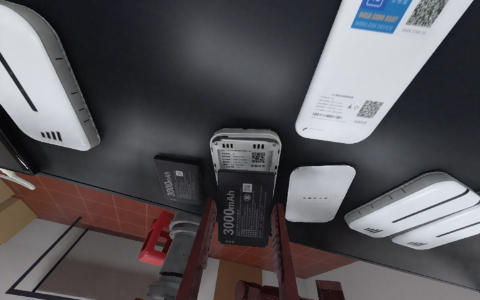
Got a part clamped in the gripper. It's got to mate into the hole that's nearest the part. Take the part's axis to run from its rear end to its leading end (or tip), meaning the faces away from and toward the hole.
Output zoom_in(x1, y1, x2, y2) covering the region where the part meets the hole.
zoom_in(190, 140, 330, 280)
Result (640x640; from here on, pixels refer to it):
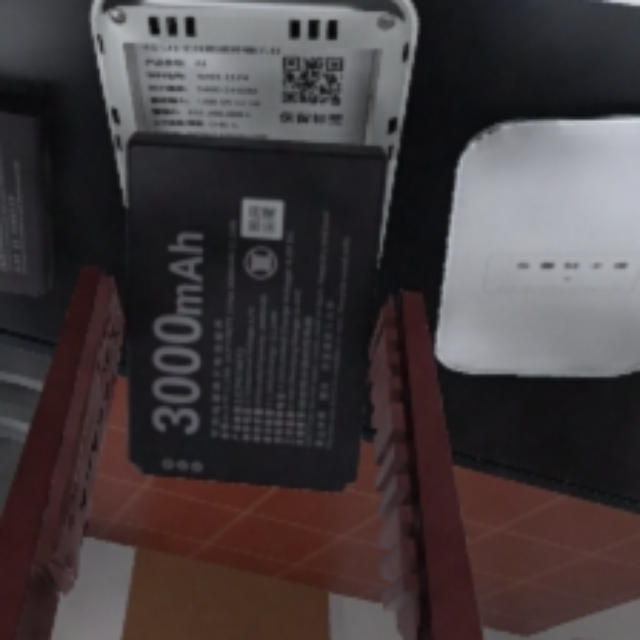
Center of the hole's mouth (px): [252, 182]
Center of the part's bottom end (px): [249, 308]
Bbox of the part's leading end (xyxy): [131, 129, 385, 469]
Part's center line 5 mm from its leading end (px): [247, 324]
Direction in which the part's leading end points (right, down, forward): [0.07, -0.24, 0.97]
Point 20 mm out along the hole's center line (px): [246, 258]
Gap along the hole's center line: 24 mm
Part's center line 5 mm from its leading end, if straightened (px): [247, 331]
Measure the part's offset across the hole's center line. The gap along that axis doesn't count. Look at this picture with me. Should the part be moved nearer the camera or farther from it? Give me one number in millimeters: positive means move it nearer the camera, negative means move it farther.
+11 mm
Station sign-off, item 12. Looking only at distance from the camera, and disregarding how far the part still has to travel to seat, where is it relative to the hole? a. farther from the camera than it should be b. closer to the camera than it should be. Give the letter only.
a
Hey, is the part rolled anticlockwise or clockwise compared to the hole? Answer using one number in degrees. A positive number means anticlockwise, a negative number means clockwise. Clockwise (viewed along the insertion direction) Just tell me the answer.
-2
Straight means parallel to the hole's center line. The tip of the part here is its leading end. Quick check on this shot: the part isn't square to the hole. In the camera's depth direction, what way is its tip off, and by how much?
Away from the camera, 23°
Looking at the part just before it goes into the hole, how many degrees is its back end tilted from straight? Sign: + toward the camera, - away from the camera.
+23°
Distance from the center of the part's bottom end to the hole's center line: 11 mm
